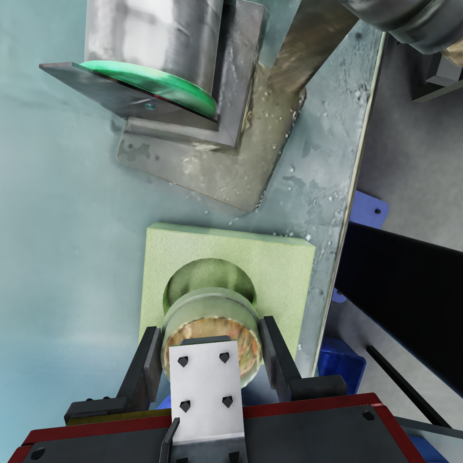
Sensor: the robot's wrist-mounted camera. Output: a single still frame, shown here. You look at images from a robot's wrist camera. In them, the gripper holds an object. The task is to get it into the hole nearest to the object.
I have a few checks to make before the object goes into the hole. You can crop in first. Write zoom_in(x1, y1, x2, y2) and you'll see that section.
zoom_in(80, 210, 300, 430)
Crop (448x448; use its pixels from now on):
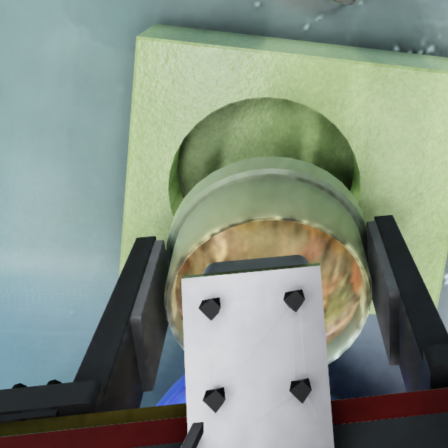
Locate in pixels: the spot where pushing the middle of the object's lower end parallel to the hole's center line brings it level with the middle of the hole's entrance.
[269, 228]
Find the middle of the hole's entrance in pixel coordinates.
[265, 189]
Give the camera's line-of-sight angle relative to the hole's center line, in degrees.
25 degrees
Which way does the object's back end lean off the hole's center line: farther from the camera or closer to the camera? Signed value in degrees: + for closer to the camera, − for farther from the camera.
-7
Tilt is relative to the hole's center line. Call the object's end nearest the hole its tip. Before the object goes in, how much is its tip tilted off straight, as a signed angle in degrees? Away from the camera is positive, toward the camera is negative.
-7°
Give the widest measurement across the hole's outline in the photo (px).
192 px
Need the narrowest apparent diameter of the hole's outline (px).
178 px
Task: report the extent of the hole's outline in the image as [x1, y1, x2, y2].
[168, 97, 360, 276]
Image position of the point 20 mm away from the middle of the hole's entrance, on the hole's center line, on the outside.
[264, 214]
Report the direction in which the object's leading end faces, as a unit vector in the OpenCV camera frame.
[-0.08, -0.30, 0.95]
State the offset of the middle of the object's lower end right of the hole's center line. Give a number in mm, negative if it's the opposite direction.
2
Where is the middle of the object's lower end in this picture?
[269, 242]
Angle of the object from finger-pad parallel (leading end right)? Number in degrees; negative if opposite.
0
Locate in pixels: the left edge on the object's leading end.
[169, 242]
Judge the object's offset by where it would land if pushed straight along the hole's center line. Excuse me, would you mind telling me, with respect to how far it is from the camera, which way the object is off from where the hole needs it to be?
Too far from the camera
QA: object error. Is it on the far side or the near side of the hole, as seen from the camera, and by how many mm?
Far side, 16 mm
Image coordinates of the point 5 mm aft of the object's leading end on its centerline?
[269, 250]
